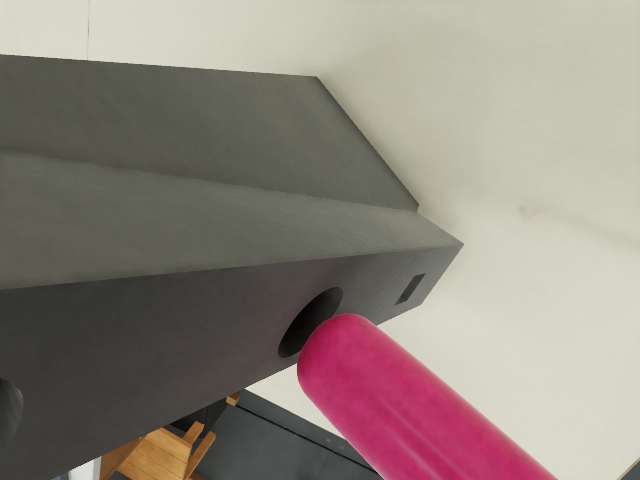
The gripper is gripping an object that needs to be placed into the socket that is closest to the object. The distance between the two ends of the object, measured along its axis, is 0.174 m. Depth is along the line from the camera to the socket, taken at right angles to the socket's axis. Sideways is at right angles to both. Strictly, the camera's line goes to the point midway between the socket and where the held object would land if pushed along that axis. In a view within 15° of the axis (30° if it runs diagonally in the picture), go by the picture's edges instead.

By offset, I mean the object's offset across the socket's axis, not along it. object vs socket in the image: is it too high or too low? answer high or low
low
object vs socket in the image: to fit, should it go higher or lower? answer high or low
high
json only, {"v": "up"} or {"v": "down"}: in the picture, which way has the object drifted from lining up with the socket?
{"v": "down"}
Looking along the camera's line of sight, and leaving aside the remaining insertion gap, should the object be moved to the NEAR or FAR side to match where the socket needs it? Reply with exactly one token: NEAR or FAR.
FAR
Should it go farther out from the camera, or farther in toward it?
Farther out from the camera, 5.3 mm.
